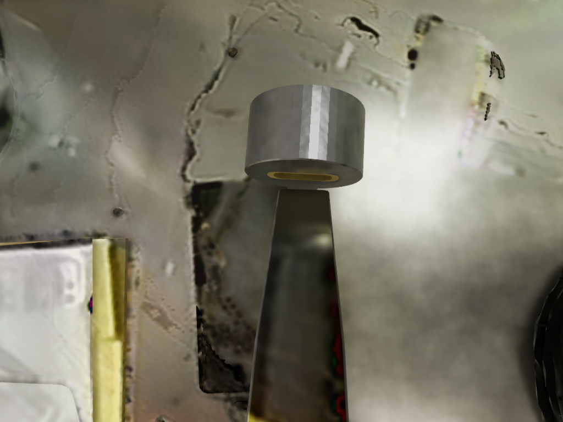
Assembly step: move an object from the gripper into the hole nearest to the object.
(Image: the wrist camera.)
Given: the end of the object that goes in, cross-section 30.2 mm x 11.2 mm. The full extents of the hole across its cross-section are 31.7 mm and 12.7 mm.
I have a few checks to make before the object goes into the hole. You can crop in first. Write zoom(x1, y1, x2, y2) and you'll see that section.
zoom(70, 92, 400, 422)
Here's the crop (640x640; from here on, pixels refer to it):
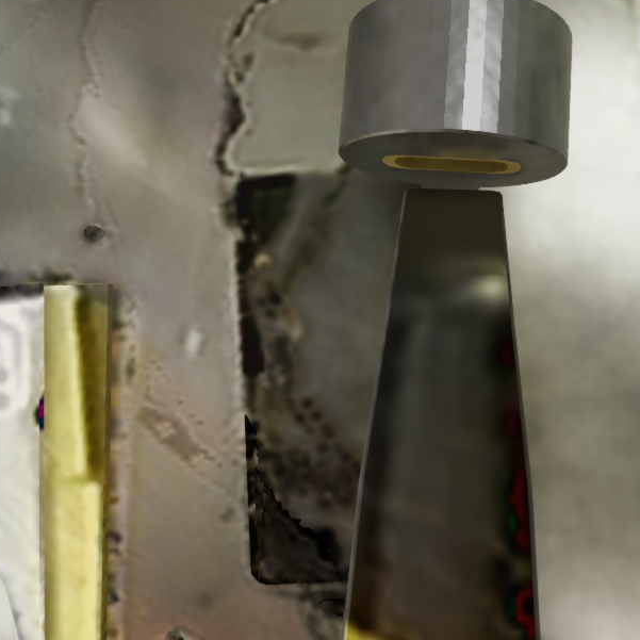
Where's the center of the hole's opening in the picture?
[451, 164]
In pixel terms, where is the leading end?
[452, 195]
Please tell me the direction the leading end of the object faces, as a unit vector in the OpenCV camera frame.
[0.05, -0.96, 0.27]
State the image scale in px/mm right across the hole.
3.6
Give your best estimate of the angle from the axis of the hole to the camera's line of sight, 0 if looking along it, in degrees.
76.3
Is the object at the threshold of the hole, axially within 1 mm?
No
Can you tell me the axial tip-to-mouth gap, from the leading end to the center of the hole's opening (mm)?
8
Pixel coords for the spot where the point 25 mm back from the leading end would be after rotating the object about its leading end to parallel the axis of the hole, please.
[447, 283]
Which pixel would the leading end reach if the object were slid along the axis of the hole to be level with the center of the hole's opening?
[454, 168]
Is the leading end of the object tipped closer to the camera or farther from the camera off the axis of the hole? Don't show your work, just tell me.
Farther
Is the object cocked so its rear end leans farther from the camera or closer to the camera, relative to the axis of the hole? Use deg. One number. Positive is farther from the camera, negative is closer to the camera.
-8.7
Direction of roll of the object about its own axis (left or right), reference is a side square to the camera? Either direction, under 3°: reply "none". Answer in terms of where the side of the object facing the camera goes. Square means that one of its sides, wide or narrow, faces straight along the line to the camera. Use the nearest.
none
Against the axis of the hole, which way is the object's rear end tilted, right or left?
Right
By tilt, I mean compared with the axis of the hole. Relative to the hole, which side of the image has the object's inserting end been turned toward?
Left
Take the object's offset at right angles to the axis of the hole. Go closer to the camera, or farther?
Closer.
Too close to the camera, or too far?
Too far.
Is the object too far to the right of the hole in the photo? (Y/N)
Y
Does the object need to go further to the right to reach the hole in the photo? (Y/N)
N
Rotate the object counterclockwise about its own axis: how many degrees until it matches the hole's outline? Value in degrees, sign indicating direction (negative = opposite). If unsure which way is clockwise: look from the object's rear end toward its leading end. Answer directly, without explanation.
0.0
